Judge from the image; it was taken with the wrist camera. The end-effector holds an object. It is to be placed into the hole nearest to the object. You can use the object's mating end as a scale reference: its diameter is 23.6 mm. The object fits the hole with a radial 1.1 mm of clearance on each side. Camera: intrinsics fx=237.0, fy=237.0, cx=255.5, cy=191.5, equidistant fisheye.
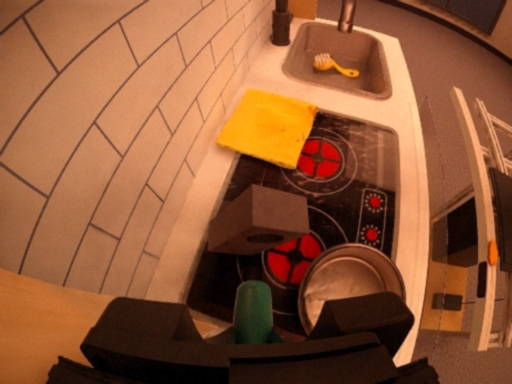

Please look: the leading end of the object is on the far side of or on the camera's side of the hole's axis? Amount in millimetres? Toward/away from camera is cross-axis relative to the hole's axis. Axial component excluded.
Hard to tell from this view: probably between 0 mm and 12 mm to the far side. A closer look or another angle would help.
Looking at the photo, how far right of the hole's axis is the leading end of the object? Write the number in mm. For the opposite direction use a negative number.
-8
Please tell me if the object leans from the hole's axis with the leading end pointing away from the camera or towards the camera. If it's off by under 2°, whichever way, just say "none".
Away
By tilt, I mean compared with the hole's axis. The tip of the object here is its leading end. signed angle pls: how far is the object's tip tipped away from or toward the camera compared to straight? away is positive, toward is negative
+7.7°
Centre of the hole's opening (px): [265, 239]
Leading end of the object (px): [253, 281]
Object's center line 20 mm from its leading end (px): [254, 310]
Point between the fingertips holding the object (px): [251, 330]
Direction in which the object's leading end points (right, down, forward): [0.00, -0.83, 0.55]
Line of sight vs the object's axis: 78.0°
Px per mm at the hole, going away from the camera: 0.4
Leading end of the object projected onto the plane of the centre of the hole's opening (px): [253, 241]
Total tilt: 7.7°
